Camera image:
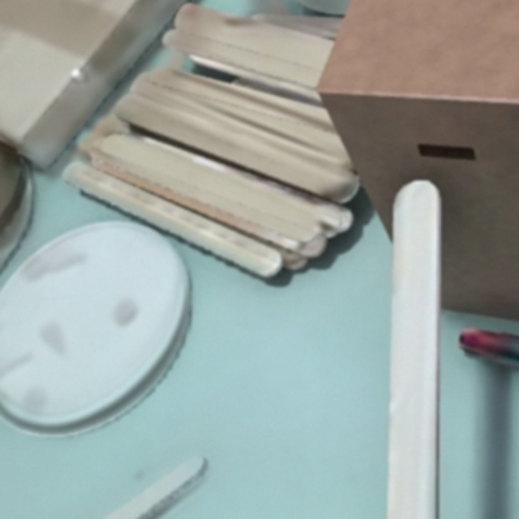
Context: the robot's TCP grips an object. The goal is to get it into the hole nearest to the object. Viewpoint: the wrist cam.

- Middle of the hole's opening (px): [446, 152]
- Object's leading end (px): [417, 182]
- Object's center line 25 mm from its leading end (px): [415, 298]
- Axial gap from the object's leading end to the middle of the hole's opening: 0.005 m
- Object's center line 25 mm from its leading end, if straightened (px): [382, 289]
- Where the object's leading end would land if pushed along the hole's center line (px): [424, 161]

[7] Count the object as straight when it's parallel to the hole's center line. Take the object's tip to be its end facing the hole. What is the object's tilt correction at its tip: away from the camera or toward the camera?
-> The tip needs 3° away from the camera.

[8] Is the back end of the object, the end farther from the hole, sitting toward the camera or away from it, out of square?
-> Away from it

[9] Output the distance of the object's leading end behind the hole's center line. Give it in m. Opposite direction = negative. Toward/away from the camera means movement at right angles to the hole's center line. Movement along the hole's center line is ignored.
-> 0.005

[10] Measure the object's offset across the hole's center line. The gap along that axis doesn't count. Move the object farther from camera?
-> No

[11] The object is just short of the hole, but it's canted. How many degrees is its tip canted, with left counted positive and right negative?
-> +16°

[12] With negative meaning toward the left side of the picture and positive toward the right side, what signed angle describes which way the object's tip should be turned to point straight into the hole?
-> +16°

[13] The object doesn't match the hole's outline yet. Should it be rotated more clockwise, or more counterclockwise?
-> It should be rotated more clockwise.

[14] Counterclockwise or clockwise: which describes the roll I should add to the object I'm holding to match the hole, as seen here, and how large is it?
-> Clockwise, 11°.
